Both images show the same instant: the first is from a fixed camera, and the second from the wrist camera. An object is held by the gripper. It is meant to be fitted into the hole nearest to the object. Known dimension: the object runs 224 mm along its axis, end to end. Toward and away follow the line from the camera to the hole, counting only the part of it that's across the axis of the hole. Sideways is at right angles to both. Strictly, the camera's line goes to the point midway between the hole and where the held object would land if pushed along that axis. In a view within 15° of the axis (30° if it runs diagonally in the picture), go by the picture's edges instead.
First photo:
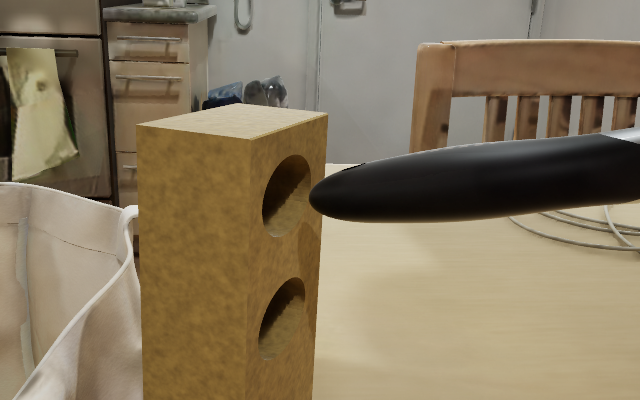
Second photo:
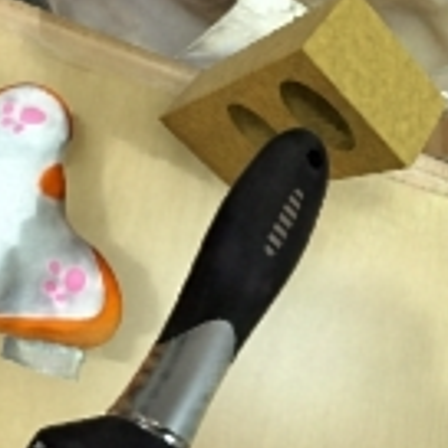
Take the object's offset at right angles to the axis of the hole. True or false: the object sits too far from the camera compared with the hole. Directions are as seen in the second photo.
True
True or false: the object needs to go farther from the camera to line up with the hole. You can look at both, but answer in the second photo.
False
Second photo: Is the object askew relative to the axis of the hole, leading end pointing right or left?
Left
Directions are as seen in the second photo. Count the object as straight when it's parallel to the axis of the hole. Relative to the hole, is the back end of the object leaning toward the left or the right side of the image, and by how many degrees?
Toward the right side, 6 degrees
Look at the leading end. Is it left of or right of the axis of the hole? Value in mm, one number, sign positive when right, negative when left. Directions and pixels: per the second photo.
3.0
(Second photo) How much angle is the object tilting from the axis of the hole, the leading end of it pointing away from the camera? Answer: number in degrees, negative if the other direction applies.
13
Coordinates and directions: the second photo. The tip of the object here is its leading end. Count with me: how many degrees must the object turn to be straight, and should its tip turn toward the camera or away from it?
13 degrees, toward the camera.
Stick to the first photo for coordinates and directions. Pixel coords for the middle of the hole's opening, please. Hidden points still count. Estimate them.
(288, 195)
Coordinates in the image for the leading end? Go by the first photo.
(310, 198)
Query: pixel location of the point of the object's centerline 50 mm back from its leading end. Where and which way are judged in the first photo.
(489, 179)
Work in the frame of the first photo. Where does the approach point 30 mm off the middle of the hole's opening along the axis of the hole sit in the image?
(391, 211)
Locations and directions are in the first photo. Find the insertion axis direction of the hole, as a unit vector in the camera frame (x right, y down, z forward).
[-0.93, -0.15, 0.33]
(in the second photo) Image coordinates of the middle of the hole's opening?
(316, 117)
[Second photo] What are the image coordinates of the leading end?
(314, 136)
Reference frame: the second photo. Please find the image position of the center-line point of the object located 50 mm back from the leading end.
(252, 251)
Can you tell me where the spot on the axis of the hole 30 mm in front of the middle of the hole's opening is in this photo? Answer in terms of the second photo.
(268, 183)
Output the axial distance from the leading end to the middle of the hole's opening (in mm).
5.4 mm
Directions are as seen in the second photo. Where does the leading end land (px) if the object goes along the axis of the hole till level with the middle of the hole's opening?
(322, 124)
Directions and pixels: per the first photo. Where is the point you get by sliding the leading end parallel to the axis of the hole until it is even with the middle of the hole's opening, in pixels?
(293, 195)
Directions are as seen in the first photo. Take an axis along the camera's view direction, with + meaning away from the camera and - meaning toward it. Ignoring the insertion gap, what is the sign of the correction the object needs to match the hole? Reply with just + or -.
-
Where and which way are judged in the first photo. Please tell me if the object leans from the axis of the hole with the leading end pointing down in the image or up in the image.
Down
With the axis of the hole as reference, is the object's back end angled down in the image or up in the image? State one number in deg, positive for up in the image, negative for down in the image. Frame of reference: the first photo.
14
